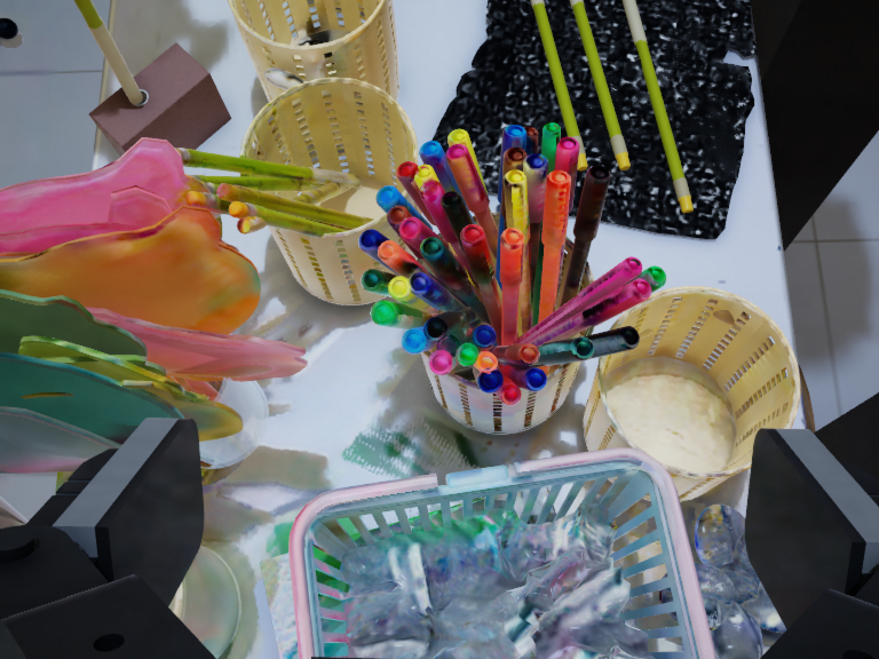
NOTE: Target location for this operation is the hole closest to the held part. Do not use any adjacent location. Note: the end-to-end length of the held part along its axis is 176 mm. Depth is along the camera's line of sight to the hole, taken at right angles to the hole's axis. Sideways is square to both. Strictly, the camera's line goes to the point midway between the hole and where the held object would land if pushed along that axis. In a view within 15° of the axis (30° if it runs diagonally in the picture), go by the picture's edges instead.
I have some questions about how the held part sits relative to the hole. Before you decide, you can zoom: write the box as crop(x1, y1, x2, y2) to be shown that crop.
crop(70, 20, 190, 140)
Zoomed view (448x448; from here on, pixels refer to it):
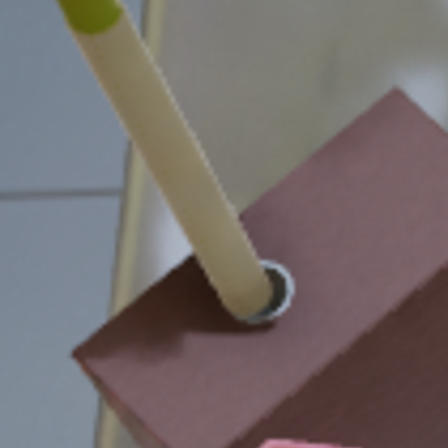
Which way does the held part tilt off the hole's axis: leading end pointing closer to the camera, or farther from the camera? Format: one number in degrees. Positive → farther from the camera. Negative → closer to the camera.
-3
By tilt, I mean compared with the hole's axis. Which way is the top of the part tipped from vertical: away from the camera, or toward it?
away
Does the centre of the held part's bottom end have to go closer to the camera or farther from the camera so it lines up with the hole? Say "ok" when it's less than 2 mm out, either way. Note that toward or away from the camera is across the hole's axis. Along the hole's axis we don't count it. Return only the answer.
farther
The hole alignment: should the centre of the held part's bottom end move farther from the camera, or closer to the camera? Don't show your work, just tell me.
farther
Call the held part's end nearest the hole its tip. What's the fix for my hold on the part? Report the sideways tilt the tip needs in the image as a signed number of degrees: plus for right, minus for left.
3°
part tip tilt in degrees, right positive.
-3
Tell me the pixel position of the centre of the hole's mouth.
(258, 292)
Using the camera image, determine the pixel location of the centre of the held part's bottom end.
(250, 300)
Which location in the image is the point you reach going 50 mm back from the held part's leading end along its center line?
(127, 75)
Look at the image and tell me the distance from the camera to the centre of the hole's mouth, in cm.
56.4 cm
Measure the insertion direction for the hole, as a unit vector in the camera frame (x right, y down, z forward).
[0.04, 0.31, 0.95]
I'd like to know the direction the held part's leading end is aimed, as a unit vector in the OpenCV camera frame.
[0.03, 0.38, 0.93]
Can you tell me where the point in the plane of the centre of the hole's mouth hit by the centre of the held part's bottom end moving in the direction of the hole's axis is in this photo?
(258, 311)
